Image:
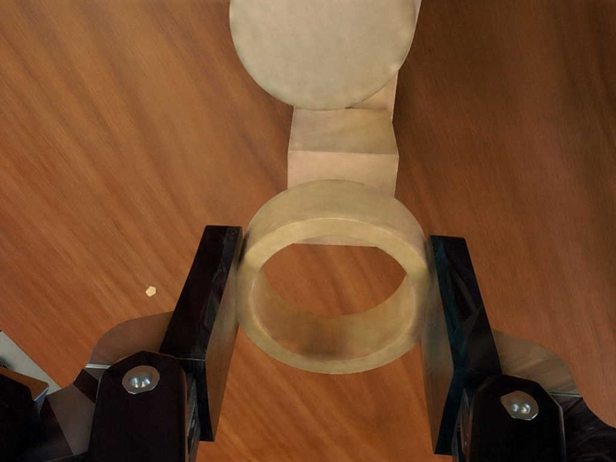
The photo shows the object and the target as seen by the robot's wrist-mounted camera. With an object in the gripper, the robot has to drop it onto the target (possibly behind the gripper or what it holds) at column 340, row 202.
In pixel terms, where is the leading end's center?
[334, 258]

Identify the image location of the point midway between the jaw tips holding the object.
[333, 264]

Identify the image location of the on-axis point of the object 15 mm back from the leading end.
[332, 303]

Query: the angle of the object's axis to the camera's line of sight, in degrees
36.8 degrees

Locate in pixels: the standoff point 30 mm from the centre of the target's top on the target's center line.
[341, 273]

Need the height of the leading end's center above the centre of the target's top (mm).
28.8 mm

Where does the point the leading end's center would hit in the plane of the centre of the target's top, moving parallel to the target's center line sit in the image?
[334, 192]

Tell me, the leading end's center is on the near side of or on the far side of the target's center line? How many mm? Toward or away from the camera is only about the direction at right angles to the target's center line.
near side, 3.1 mm

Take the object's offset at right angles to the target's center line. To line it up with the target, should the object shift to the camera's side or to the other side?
the other side

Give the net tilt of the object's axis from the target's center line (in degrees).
1.3 degrees
